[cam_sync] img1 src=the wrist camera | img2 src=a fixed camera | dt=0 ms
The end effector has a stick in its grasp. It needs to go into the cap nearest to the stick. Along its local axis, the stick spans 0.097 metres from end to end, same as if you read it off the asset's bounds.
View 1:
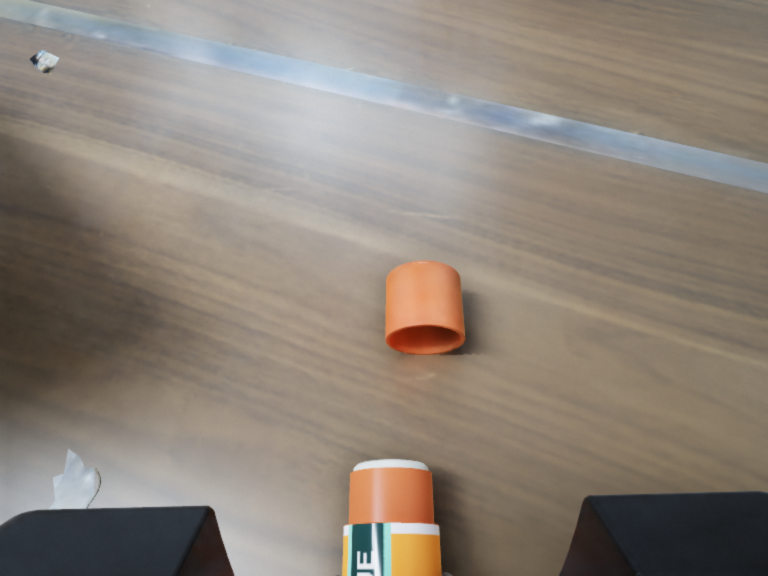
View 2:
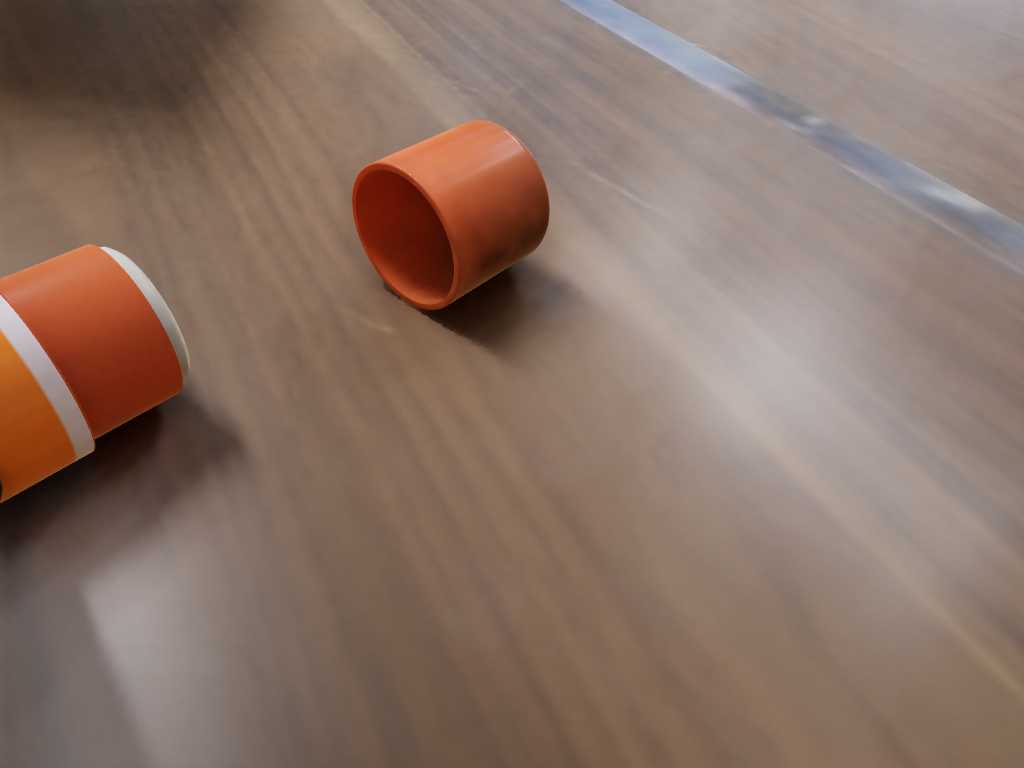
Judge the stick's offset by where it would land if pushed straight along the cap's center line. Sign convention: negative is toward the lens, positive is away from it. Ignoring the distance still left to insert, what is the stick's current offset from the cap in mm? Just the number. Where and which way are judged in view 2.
9.1
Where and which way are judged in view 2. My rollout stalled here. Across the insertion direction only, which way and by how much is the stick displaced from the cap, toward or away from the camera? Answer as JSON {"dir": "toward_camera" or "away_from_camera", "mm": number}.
{"dir": "away_from_camera", "mm": 9.1}
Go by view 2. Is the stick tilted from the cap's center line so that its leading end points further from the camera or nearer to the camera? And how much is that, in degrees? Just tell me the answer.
Further, 1 degree
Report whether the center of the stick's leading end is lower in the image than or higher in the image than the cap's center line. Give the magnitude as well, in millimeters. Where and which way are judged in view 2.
Higher, 7.4 mm
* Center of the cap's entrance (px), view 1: [425, 340]
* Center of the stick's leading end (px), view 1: [390, 465]
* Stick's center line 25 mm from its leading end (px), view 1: [391, 558]
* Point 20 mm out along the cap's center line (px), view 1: [427, 398]
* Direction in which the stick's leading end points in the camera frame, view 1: [0.00, -0.87, 0.49]
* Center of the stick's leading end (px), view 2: [147, 314]
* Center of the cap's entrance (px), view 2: [402, 239]
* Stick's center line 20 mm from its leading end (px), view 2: [10, 379]
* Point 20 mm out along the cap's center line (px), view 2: [309, 288]
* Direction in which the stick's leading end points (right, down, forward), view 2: [0.65, -0.49, 0.57]
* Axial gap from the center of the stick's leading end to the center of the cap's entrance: 41.0 mm
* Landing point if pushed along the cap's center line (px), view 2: [358, 213]
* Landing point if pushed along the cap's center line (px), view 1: [391, 340]
